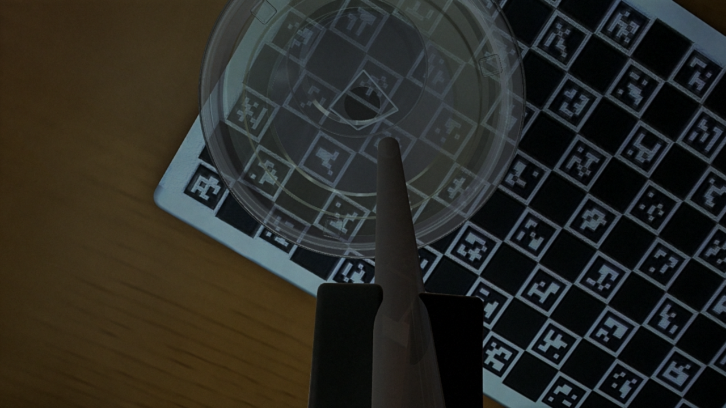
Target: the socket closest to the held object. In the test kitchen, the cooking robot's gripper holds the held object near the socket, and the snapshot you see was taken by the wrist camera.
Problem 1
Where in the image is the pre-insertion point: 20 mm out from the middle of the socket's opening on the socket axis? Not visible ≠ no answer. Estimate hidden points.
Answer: (365, 111)
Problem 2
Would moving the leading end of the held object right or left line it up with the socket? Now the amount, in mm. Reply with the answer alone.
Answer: left, 6.2 mm
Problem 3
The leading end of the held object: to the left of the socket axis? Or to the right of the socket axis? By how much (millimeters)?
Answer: right, 6.2 mm
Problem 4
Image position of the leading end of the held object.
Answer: (388, 147)
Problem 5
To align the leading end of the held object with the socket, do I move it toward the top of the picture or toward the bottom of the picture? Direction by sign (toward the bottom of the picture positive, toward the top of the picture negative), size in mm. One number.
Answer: -7.4
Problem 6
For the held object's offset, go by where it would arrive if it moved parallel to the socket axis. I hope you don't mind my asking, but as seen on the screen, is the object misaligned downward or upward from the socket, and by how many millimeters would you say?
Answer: Downward, 7.4 mm
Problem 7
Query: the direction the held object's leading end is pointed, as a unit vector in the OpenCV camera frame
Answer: [0.02, -0.19, 0.98]
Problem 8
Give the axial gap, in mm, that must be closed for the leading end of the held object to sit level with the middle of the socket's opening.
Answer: Unclear when looking along the axis: about 31 to 58 mm. A side view would help.
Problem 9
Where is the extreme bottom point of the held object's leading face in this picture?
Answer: (388, 158)
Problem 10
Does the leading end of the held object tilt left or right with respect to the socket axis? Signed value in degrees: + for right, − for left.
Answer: +1
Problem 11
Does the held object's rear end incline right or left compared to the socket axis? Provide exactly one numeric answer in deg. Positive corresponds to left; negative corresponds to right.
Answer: +1
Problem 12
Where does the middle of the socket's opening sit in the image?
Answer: (365, 101)
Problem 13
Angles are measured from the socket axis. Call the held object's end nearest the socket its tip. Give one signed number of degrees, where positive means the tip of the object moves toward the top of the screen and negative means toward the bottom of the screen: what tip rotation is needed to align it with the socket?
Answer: 4
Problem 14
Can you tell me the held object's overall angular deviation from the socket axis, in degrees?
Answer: 4 degrees
